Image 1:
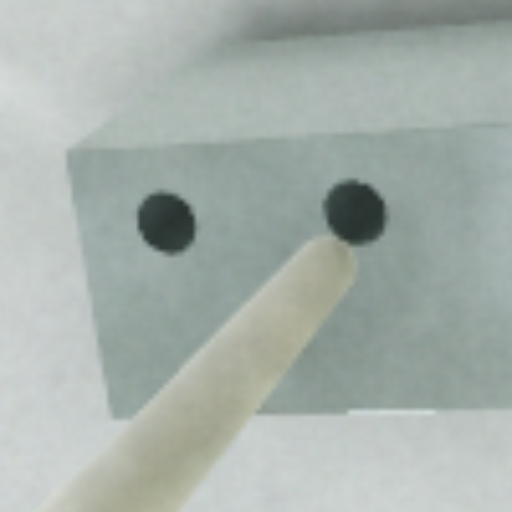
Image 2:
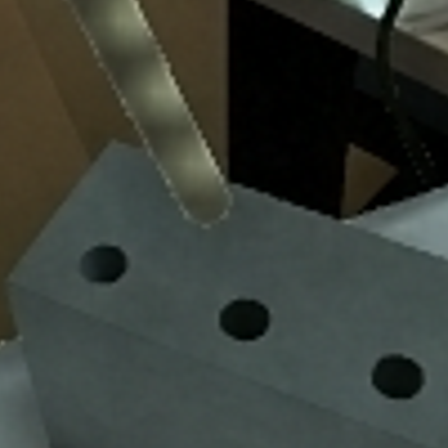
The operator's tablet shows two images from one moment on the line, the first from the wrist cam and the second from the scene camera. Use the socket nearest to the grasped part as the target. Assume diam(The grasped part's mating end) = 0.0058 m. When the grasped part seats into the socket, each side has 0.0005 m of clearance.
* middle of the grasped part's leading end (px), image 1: (328, 264)
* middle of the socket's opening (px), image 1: (355, 212)
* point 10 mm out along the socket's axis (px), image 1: (324, 242)
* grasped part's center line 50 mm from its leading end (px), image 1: (264, 333)
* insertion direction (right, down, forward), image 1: [0.39, -0.12, 0.92]
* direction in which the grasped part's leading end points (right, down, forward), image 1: [0.17, 0.11, 0.98]
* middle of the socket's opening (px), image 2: (245, 319)
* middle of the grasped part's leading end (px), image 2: (211, 210)
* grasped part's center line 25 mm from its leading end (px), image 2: (134, 65)
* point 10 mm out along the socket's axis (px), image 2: (245, 271)
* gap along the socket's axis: 20 mm
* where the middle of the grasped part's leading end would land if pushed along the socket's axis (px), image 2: (213, 313)
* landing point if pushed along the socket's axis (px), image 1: (391, 201)

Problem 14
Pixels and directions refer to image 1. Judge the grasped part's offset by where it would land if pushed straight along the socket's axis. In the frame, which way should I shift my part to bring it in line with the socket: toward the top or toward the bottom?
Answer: bottom

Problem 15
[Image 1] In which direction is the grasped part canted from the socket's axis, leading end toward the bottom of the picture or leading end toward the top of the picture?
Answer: down

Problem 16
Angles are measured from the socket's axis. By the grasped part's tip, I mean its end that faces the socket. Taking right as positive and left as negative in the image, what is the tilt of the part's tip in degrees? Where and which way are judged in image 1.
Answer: -12°

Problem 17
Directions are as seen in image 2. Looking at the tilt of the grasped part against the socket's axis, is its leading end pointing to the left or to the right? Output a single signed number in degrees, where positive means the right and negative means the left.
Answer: 18
